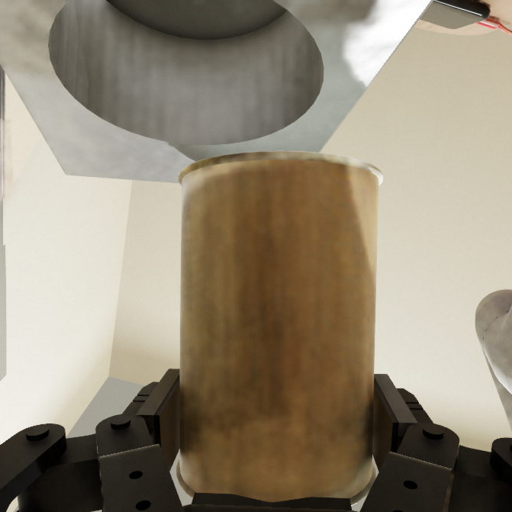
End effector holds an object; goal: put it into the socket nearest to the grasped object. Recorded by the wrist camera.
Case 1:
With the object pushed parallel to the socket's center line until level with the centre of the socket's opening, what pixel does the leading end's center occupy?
(279,144)
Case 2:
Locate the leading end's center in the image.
(279,178)
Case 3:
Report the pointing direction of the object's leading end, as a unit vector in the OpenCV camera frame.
[0.00, -1.00, -0.04]
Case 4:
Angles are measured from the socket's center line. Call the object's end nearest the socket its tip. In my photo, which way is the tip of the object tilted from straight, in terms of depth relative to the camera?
Toward the camera
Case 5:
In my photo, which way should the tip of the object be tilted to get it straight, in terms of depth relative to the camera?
Away from the camera
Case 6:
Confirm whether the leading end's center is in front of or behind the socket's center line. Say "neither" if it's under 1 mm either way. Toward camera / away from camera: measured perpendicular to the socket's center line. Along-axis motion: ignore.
Behind
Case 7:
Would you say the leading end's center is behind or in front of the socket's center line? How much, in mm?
Behind, 31.6 mm
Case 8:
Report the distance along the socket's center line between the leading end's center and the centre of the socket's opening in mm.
12.0 mm
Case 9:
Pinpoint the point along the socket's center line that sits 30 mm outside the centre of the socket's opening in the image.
(191,195)
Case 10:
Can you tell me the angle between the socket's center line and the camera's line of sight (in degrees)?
56.0 degrees
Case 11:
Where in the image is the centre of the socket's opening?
(193,84)
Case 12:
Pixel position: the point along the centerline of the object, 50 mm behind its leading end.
(279,328)
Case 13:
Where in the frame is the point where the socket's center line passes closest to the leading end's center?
(192,127)
